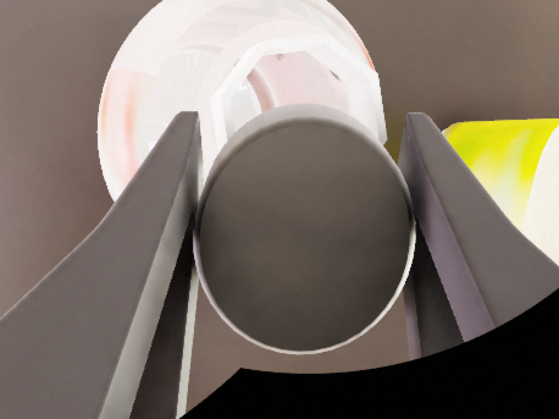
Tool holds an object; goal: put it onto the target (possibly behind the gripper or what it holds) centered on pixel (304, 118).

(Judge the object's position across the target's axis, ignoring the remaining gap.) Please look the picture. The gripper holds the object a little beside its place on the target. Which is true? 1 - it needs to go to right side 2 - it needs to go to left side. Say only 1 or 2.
1
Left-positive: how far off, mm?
2 mm
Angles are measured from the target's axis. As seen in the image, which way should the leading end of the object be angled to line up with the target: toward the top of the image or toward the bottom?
bottom
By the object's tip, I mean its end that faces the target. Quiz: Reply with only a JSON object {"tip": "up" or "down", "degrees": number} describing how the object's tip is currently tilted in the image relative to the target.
{"tip": "up", "degrees": 8}
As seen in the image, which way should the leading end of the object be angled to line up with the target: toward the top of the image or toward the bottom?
bottom
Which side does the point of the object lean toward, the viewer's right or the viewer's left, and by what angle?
The viewer's right, 11°
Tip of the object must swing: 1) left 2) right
1
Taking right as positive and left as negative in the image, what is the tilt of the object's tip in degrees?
11°
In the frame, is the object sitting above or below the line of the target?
Below
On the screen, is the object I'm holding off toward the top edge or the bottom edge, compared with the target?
bottom
